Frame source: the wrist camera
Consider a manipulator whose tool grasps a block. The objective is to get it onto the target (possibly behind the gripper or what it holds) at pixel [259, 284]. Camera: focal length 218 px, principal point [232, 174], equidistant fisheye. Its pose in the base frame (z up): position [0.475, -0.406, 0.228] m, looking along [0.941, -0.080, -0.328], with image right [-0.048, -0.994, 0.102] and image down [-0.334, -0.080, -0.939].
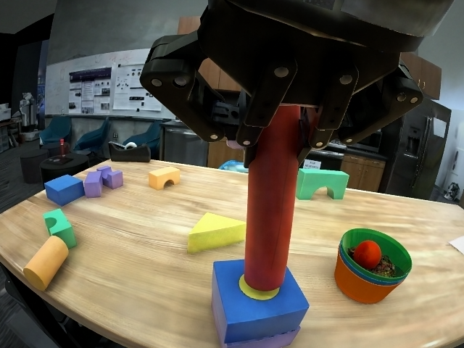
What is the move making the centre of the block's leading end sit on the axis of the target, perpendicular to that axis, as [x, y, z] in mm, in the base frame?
[-2.9, 3.6, 0.0]
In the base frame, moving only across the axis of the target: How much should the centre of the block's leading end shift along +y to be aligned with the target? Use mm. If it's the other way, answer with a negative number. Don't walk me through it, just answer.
3.6
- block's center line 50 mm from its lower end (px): [268, 232]
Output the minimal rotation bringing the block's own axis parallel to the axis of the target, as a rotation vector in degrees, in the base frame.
[5, -4, 0]
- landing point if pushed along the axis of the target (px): [262, 281]
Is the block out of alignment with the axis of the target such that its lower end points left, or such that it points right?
right
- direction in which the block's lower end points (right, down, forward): [-0.01, 0.97, 0.26]
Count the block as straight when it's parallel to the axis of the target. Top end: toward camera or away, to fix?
toward
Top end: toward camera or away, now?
away
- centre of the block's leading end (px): [263, 277]
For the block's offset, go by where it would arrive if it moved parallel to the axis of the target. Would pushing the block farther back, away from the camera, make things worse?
Yes
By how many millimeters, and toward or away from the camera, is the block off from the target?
4.0 mm away from the camera.
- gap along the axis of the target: 5.5 mm
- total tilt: 7 deg
